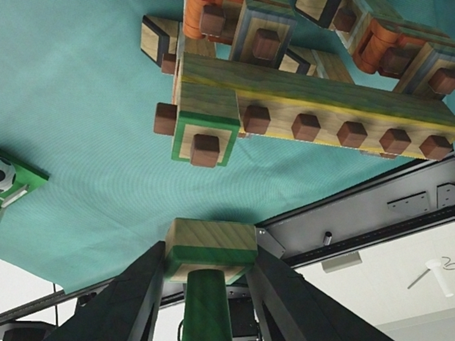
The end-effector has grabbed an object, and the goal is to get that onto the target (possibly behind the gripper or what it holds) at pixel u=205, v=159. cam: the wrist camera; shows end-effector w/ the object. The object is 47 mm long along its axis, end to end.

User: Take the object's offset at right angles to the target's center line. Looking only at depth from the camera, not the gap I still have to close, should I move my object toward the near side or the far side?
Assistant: Toward the far side.
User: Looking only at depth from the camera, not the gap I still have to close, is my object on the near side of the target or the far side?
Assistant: It's on the near side.
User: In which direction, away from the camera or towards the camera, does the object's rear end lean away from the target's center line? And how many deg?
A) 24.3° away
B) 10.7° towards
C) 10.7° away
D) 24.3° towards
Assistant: C
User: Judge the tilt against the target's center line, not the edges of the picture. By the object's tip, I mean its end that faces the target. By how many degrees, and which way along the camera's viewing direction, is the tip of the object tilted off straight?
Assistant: 10.7° toward the camera
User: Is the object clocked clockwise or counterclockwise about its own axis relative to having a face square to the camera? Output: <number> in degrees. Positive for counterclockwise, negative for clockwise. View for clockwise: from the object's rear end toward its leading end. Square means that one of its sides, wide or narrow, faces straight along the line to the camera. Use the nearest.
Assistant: -15.6
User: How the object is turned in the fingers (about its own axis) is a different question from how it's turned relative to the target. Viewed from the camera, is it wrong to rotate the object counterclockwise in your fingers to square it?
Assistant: No
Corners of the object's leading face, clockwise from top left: (174, 215), (256, 222), (229, 249), (160, 245)
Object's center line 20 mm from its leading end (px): (206, 285)
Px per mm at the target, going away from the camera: 1.4
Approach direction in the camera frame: [-0.07, -0.74, 0.67]
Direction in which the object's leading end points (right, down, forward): [-0.05, -0.85, 0.52]
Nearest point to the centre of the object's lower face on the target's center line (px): (207, 237)
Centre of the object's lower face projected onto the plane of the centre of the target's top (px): (203, 157)
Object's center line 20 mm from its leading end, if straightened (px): (206, 281)
